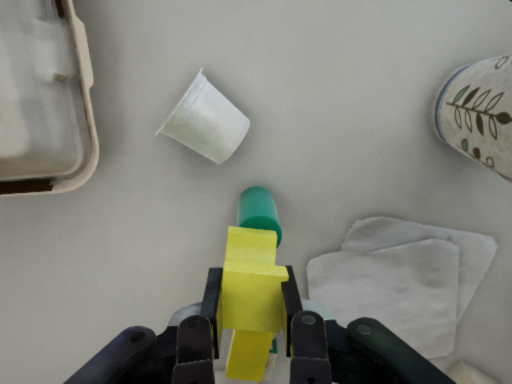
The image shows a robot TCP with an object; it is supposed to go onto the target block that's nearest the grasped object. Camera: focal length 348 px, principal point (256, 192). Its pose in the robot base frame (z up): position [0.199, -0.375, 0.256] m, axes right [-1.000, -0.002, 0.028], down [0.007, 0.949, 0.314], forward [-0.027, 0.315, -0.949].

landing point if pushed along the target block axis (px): (249, 249)
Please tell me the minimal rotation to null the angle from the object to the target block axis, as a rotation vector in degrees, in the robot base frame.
[-5, 1, 0]
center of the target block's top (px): (259, 236)
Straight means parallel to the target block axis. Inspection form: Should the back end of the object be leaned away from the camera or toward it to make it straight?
The back end should be leaned 5.4° away from the camera.
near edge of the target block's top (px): (258, 215)
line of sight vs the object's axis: 22.5 degrees
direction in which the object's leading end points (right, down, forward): [-0.04, -0.22, 0.97]
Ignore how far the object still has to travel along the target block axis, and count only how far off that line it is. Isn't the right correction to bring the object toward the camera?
Yes
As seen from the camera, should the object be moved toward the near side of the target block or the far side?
near
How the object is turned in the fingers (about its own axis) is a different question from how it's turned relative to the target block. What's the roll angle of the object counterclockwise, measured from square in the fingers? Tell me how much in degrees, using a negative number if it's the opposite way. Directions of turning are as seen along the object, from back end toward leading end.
-8.4
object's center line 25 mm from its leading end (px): (250, 268)
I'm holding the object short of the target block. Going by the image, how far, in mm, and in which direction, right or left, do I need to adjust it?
6.5 mm, right
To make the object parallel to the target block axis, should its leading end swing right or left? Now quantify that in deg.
1.0 degrees right
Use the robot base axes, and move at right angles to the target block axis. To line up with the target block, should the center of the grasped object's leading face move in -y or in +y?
-y
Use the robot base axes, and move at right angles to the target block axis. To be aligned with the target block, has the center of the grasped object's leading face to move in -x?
yes
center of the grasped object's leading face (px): (249, 250)
